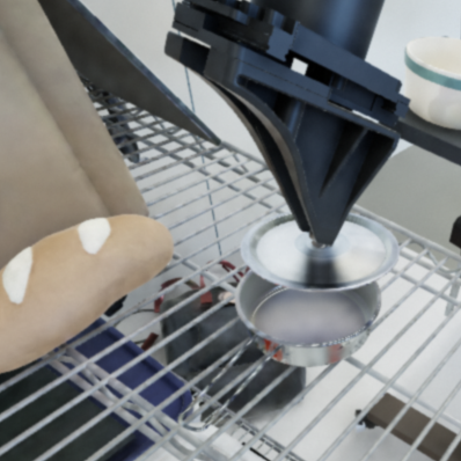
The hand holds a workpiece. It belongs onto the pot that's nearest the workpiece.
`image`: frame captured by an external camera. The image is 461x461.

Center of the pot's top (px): (310,293)
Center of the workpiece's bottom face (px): (322,249)
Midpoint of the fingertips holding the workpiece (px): (316,238)
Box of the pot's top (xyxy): [235, 249, 381, 346]
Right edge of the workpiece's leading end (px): (388,250)
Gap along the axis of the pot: 36 mm
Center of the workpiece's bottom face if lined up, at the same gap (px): (309,252)
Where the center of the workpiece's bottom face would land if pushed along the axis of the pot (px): (322,290)
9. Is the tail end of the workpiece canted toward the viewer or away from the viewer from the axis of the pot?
Away
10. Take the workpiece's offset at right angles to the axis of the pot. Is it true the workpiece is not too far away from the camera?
No
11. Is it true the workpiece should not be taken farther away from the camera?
Yes
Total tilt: 6°
